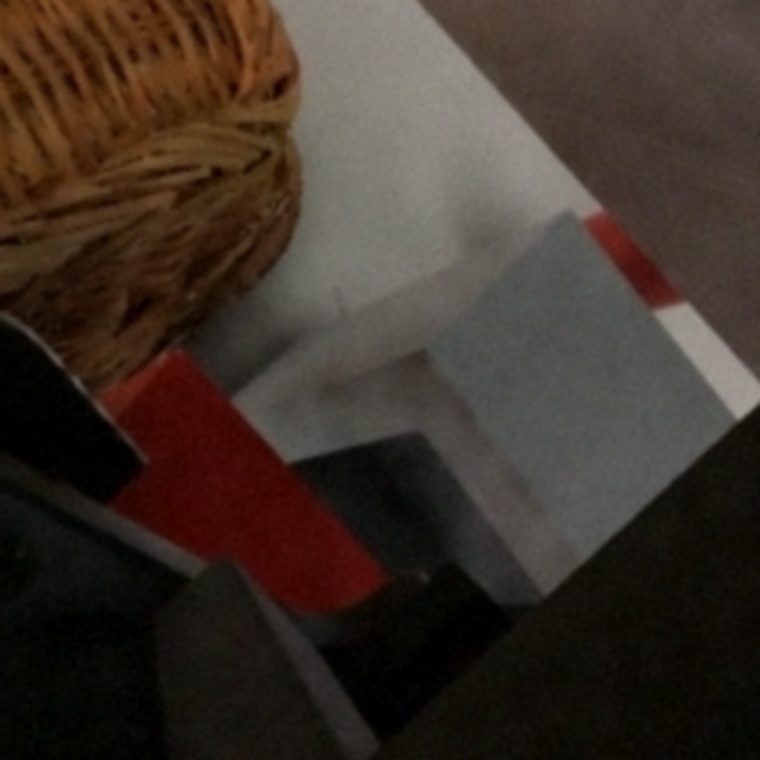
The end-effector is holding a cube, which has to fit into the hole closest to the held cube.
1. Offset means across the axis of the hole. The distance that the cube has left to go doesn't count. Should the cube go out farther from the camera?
Yes
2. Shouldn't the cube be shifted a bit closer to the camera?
No
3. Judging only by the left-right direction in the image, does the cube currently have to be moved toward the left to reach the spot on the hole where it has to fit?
No
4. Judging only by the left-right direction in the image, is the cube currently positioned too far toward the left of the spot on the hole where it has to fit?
Yes
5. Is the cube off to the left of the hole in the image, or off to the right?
It's off to the left.
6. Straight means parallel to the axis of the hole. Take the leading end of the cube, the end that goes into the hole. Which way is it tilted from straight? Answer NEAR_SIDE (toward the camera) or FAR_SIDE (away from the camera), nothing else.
FAR_SIDE
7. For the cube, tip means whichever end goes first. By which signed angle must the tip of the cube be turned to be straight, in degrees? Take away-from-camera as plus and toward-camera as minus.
-10°
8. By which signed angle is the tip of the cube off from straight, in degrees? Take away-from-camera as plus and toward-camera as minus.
+10°
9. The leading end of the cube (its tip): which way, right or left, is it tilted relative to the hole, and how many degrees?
Left, 12°
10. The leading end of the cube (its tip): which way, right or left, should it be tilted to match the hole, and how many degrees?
Right, 12°
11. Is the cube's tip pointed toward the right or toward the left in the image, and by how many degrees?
Toward the left, 12°
